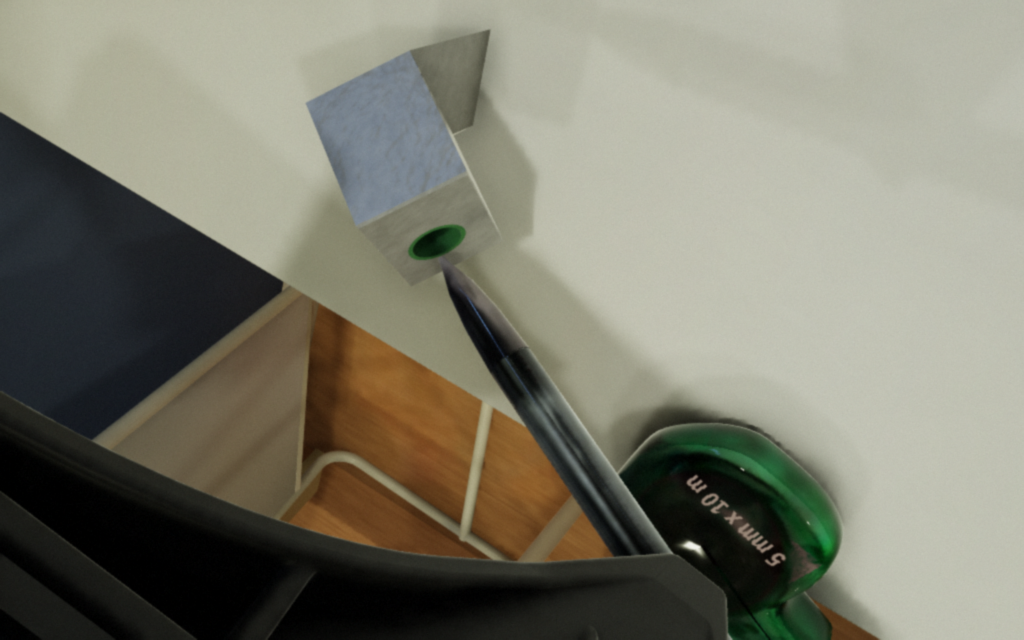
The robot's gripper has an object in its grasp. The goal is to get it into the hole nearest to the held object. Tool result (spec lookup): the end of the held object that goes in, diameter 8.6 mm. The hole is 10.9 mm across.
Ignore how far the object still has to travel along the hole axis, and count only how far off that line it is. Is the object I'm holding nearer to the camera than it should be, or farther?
It's nearer than it should be.

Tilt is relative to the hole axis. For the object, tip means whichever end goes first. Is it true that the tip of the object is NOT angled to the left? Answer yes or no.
no

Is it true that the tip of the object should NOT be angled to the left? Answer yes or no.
yes
